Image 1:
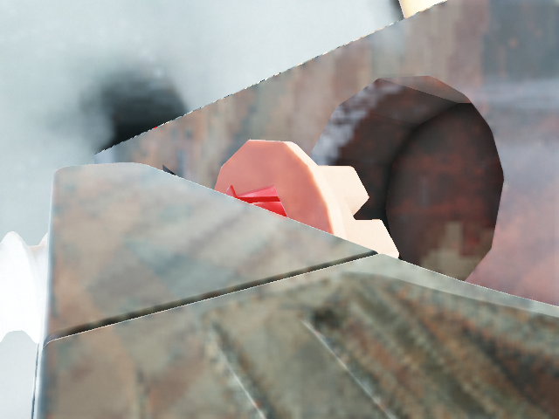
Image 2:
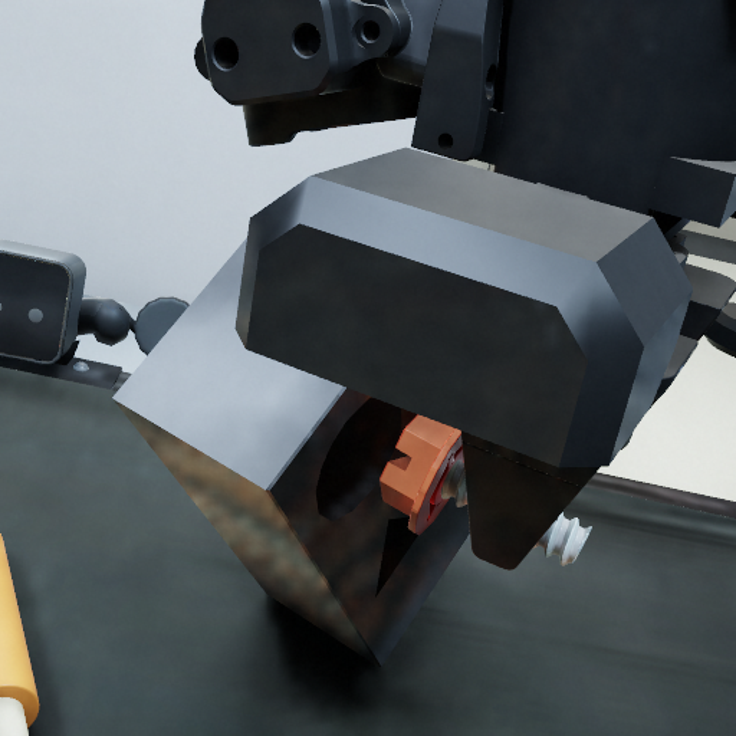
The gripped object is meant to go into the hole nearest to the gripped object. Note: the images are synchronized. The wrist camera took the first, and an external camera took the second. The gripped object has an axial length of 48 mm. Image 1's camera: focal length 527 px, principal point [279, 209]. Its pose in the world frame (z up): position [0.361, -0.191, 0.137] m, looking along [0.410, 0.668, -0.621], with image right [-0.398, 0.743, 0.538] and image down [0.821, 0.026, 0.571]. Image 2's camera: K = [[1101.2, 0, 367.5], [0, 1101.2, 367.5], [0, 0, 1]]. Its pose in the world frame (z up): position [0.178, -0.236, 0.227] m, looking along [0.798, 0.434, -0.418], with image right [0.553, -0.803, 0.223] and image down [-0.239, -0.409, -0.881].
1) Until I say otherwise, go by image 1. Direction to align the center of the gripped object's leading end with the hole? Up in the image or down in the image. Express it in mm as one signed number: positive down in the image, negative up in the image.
-9.3
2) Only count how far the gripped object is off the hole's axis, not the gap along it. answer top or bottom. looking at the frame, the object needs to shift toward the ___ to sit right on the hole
top
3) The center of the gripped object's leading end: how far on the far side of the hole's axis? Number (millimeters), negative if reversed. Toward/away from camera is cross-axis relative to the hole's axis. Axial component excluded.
5.2
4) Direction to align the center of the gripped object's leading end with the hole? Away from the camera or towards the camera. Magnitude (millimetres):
Towards, 5.2 mm
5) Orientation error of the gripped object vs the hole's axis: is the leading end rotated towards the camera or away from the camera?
Towards
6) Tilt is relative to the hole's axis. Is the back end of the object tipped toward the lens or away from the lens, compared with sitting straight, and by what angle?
Away from the lens, 8.8°
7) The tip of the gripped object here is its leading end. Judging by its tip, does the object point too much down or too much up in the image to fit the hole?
up
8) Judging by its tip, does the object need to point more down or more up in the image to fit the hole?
down
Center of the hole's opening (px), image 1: [386, 193]
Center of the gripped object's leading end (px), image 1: [332, 256]
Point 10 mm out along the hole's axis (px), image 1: [341, 190]
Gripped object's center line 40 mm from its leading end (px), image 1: [34, 286]
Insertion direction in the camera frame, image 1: [0.74, 0.03, 0.67]
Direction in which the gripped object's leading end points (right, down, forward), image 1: [0.84, -0.03, 0.55]
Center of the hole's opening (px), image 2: [360, 456]
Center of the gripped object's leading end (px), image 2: [405, 450]
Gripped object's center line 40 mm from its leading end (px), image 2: [549, 530]
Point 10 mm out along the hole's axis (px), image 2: [394, 475]
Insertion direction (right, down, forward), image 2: [-0.80, -0.41, 0.43]
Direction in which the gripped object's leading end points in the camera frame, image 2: [-0.84, -0.45, 0.28]
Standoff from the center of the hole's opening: 6.0 mm
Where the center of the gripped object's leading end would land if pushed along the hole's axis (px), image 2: [385, 439]
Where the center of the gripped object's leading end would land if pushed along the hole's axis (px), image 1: [359, 255]
